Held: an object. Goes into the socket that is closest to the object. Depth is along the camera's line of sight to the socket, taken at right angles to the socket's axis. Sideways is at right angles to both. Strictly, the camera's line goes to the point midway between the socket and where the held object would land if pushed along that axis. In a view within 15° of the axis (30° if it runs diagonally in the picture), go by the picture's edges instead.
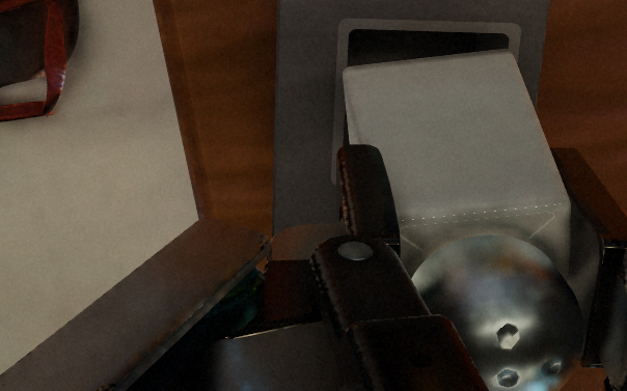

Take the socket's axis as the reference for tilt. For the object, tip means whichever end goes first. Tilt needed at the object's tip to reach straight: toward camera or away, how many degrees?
Away, 6°
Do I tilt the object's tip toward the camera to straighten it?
No.
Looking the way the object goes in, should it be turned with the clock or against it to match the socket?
With it
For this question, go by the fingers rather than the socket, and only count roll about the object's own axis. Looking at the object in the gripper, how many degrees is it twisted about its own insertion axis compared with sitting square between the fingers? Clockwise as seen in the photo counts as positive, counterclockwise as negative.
-7°
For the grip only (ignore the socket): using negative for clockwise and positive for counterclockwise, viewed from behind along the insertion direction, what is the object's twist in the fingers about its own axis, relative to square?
7°
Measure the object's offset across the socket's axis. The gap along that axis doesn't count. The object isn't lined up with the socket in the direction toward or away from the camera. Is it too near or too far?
Too far
